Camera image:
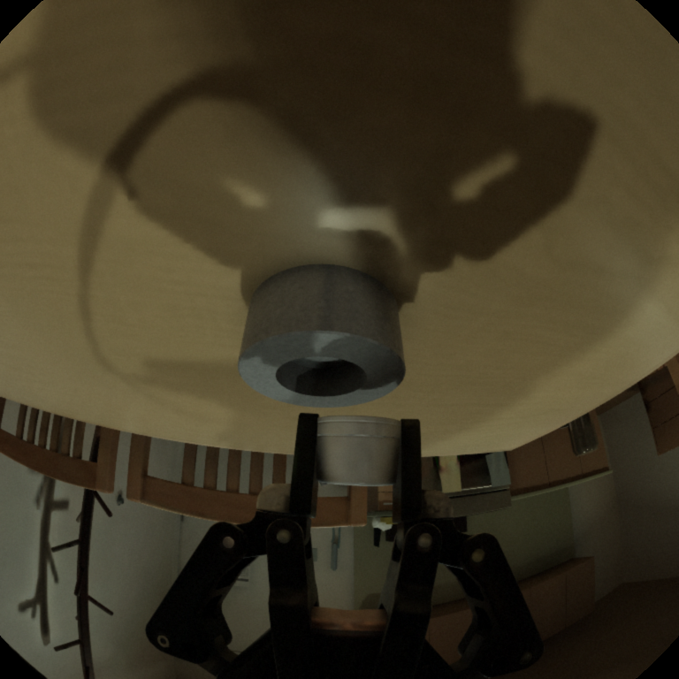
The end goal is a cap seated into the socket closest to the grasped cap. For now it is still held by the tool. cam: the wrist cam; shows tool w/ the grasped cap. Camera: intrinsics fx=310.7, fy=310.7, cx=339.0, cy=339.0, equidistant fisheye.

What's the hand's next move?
Tilt the cap's back end 3° to the right and 10° toward the viewer, pivoting on its leading end. Shift the cap 0.0146 m to the left and 0.0023 m toward the viewer. Then guide it straight in.

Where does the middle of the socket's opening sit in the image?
(321, 379)

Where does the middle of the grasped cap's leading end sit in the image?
(359, 422)

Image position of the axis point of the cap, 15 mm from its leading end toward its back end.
(357, 461)

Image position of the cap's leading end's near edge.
(361, 415)

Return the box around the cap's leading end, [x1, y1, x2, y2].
[315, 414, 402, 427]

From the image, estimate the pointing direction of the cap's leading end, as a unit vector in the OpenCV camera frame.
[0.06, -0.92, 0.39]

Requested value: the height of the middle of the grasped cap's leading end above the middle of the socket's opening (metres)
0.0169

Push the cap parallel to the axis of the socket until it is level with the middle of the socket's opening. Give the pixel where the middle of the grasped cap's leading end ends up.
(358, 381)

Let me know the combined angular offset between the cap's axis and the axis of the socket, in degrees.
10
